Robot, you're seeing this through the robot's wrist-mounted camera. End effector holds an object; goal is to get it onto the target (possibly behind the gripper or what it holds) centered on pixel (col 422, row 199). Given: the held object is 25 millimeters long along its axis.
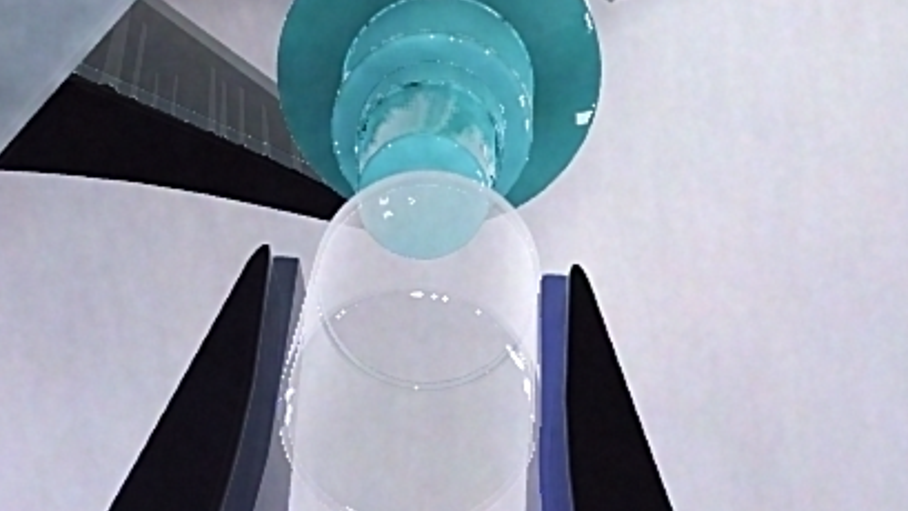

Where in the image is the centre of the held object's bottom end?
(427, 280)
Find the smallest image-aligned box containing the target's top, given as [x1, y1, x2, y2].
[355, 134, 489, 262]
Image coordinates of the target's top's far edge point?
(413, 262)
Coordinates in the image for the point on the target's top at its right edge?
(489, 207)
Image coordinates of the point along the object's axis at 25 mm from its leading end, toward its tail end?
(409, 414)
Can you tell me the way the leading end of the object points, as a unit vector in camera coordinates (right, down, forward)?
[-0.03, -0.12, 0.99]
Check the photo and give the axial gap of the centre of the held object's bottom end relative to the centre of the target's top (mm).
24.8 mm
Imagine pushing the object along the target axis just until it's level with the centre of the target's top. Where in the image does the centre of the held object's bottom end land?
(440, 179)
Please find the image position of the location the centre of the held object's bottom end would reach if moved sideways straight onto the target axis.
(406, 303)
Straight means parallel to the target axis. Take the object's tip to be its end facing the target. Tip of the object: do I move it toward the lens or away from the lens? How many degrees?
Toward the lens, 3°
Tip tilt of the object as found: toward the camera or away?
As found, the tip is tilted 3° away from the camera.
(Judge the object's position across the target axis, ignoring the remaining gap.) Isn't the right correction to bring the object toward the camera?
No
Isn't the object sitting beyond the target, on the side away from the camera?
No
